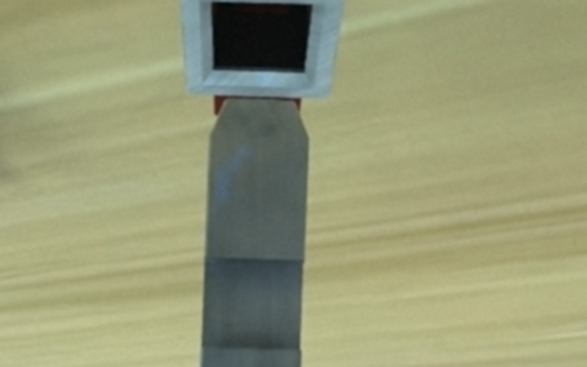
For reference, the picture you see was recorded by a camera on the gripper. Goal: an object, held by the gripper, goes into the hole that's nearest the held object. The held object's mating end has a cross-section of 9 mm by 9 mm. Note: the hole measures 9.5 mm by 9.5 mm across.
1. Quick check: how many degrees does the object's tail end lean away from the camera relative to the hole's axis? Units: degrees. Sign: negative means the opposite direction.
16
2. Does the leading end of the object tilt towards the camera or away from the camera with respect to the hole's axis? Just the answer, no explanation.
Towards
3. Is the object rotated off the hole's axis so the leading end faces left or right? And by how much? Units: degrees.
Left, 1°
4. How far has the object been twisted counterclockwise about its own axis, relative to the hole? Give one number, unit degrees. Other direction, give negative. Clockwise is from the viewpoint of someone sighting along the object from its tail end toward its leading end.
-1
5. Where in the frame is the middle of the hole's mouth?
[259, 46]
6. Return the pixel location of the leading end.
[258, 110]
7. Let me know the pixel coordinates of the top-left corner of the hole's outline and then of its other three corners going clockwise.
[205, 5], [317, 8], [308, 84], [208, 80]
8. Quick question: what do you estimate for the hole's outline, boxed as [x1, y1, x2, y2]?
[205, 5, 317, 84]
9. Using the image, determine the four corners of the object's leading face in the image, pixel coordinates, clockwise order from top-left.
[220, 94], [300, 96], [294, 126], [220, 124]
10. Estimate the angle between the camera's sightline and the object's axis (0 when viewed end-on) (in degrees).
69°
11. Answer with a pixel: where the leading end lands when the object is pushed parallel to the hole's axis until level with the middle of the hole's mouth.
[261, 47]
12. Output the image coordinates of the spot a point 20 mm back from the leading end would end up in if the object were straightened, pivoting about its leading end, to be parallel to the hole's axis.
[249, 303]
